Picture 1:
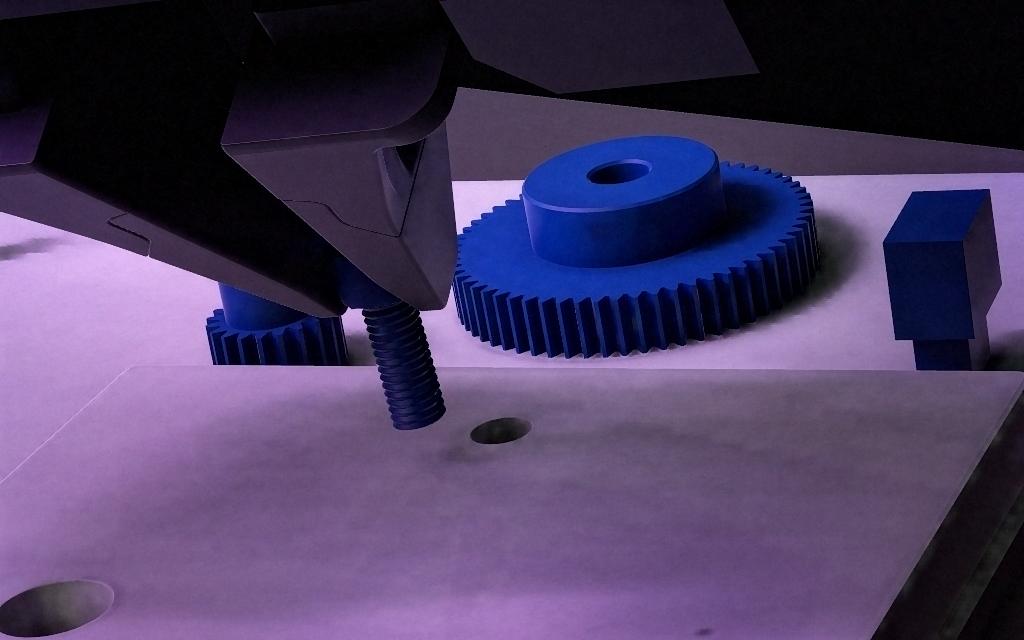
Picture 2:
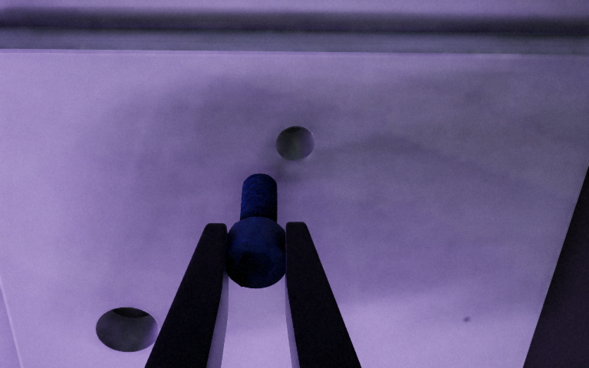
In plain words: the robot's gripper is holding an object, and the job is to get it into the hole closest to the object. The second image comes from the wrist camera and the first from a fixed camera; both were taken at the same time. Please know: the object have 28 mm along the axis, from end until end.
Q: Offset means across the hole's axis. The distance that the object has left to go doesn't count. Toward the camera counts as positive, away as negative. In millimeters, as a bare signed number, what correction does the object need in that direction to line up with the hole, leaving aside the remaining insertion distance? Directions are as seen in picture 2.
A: 7
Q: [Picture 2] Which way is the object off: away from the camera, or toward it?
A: away
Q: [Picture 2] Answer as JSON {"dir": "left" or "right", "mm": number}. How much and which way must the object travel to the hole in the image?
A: {"dir": "right", "mm": 10}
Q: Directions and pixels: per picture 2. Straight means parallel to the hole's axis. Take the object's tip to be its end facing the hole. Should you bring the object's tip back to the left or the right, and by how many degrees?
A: The left, 4°
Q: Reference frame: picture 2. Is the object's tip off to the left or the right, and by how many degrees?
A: The right, 4°
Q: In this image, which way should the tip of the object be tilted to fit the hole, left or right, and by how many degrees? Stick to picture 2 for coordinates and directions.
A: Left, 4 degrees
